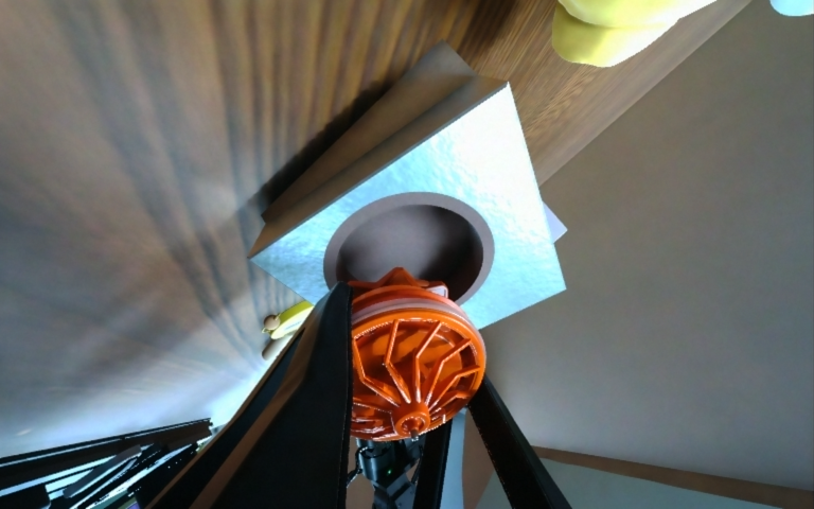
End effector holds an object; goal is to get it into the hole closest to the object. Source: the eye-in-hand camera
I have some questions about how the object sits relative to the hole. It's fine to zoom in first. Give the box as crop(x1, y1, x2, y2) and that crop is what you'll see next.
crop(230, 109, 630, 509)
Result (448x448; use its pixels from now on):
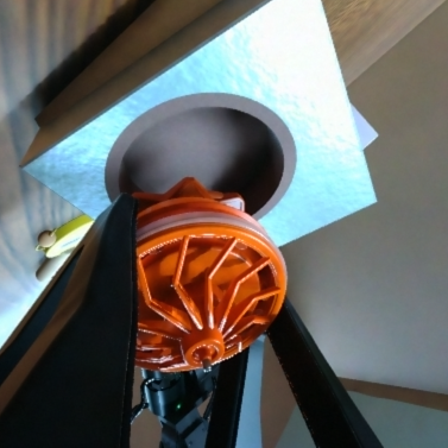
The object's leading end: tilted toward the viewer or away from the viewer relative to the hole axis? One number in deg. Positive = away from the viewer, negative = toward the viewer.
14
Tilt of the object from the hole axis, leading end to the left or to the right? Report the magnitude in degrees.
5 degrees left
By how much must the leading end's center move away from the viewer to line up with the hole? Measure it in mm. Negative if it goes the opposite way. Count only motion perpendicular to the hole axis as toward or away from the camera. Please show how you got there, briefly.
Leading end at [181, 246], hole at [203, 181]
Gap along the axis ≈ 14.1 mm
Pushed straight in, it lands at [178, 214]
Its miss has a component of 27.8 px away from the viewer
Scale that way ≈ 2.01 px/mm
Offset = 27.8 / 2.01 = 13.8 mm
Answer: -13.8
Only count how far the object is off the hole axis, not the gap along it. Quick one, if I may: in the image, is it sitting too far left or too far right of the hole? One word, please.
left
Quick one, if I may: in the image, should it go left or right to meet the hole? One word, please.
right
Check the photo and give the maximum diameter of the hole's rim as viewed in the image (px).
168
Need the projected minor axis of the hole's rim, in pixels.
125
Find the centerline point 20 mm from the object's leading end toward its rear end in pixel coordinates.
[192, 295]
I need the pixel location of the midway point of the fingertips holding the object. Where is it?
[196, 251]
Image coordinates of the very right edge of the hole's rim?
[284, 167]
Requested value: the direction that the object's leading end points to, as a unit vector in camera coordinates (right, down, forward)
[-0.19, -0.40, 0.90]
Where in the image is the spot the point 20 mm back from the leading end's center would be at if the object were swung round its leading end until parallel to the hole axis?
[188, 307]
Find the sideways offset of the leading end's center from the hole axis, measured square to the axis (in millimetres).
17.5
